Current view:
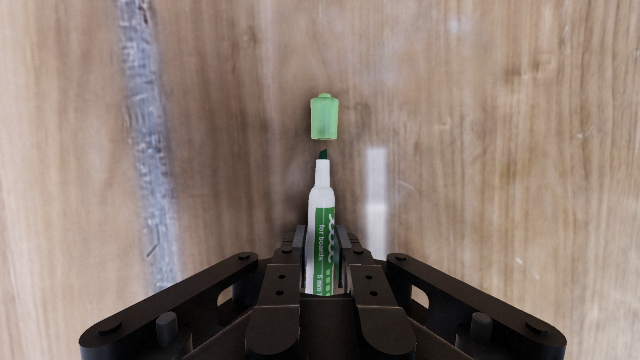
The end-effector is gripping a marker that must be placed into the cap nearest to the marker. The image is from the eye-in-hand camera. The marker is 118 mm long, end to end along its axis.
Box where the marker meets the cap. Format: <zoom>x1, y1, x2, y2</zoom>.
<zoom>280, 110, 380, 210</zoom>
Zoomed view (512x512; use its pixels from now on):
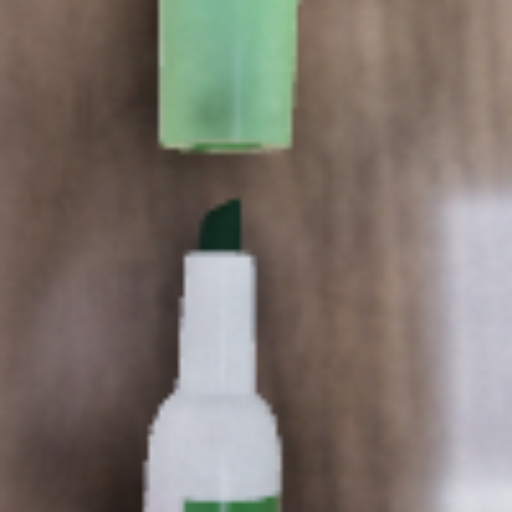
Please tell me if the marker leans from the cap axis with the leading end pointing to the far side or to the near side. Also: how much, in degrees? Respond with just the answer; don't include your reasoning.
1° to the far side
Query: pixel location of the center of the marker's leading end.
[227, 198]
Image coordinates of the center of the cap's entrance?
[225, 146]
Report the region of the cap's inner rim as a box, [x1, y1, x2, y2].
[186, 143, 265, 149]
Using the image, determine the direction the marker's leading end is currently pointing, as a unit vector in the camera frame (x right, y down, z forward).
[0.03, -1.00, -0.08]
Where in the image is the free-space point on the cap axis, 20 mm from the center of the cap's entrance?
[223, 311]
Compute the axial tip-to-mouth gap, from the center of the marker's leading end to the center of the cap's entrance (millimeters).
6.3
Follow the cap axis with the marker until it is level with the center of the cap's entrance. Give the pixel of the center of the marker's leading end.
[228, 144]
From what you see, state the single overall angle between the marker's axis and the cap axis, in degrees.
1
